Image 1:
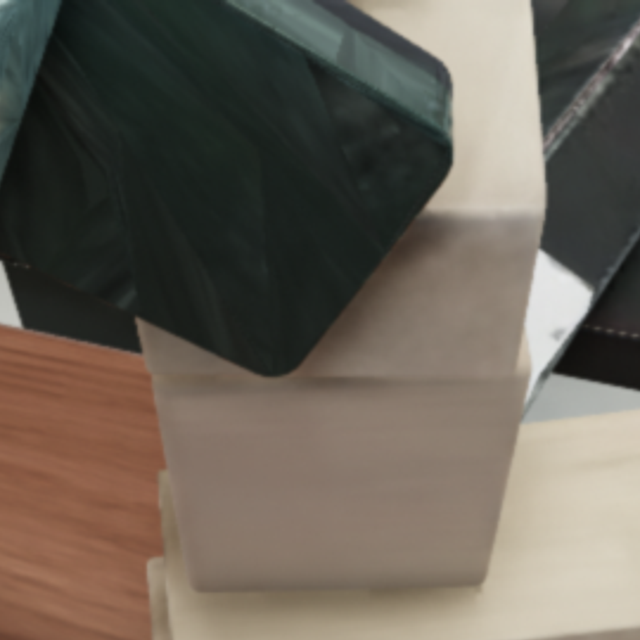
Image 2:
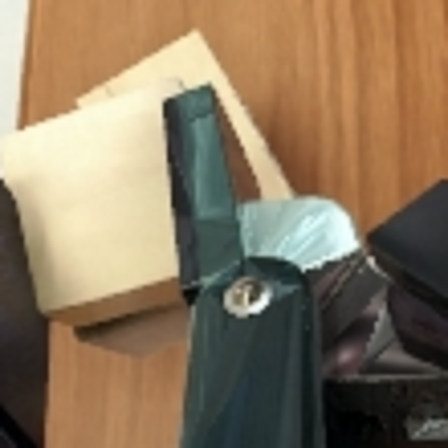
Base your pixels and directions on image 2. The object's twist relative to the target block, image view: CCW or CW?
CW
